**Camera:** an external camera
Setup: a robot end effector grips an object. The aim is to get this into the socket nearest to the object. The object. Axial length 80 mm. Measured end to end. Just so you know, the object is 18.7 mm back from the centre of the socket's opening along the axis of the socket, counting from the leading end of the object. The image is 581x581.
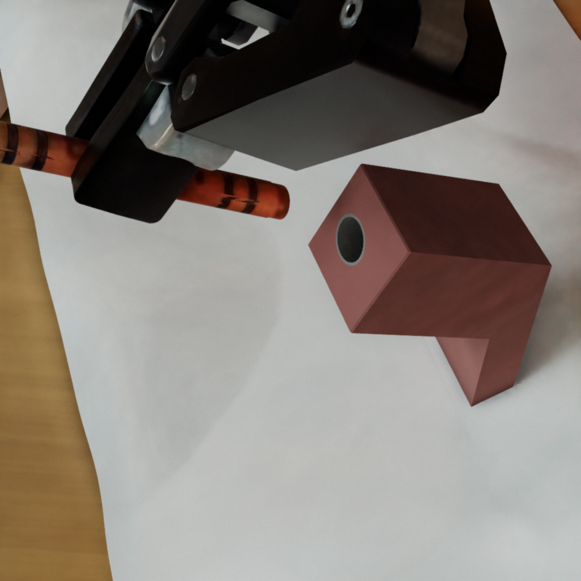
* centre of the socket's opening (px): x=350, y=239
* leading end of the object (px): x=282, y=202
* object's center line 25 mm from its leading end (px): x=190, y=182
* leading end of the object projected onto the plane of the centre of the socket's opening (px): x=343, y=209
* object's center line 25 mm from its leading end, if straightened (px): x=193, y=192
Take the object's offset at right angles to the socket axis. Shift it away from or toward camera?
Toward
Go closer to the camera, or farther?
Closer.
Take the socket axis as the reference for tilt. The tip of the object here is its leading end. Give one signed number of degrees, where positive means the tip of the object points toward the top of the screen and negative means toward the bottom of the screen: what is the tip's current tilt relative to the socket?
-5
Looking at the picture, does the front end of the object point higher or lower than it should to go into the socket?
lower
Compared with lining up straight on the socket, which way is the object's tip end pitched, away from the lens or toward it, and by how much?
Toward the lens, 5°
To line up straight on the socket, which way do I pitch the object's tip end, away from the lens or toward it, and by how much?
Away from the lens, 5°
